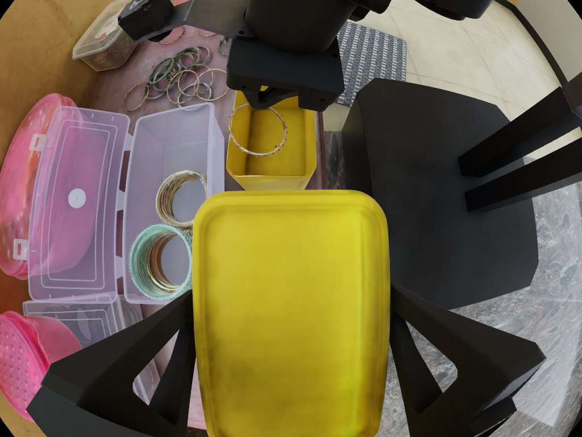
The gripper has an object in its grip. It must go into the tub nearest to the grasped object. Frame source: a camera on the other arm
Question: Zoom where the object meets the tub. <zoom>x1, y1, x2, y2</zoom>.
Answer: <zoom>150, 20, 430, 300</zoom>
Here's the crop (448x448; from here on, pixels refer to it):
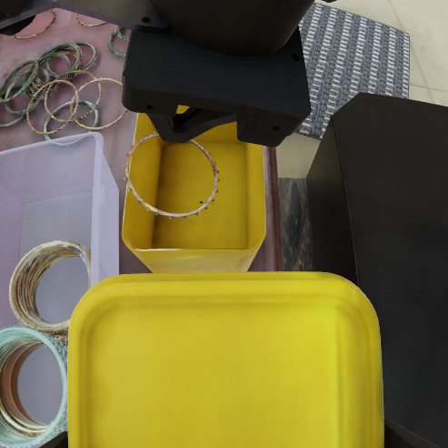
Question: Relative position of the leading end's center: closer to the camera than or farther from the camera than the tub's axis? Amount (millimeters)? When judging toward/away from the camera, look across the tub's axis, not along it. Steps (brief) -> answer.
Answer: Leading end at (172, 173), tub at (196, 156)
Gap along the axis ≈ 11.3 mm
Pushed straight in, it lands at (174, 183)
Its miss has a component of 22.7 px closer to the camera
Scale that way ≈ 1.37 px/mm
Offset = 22.7 / 1.37 = 16.6 mm
Answer: Closer, 16.6 mm
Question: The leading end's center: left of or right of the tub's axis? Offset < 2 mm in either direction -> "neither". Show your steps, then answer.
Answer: Leading end at (172, 173), tub at (196, 156)
Gap along the axis ≈ 11.3 mm
Pushed straight in, it lands at (174, 183)
Its miss has a component of 25.9 px left
Scale that way ≈ 1.65 px/mm
Offset = 25.9 / 1.65 = 15.7 mm
Answer: Left
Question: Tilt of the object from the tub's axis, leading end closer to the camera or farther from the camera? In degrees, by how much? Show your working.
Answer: Leading end at (172, 173)
10 mm back along its center line: (177, 165)
If it were straight, that would be at (170, 164)
The difference has a component of 1.7 px closer to the camera
At about 1.49 px/mm, that's 1.7 / 1.49 = 1.1 mm
Its tail end leans asin(1.1 / 10) = 6° that way, so its leading end points farther from the camera
Answer: Farther, 6 degrees
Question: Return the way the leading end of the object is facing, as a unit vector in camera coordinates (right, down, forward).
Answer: [-0.41, 0.11, 0.90]
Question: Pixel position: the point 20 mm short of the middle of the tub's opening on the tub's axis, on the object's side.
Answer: (194, 137)
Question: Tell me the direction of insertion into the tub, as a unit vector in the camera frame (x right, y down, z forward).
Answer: [-0.02, 0.17, 0.99]
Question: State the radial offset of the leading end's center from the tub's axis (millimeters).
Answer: 22.8 mm
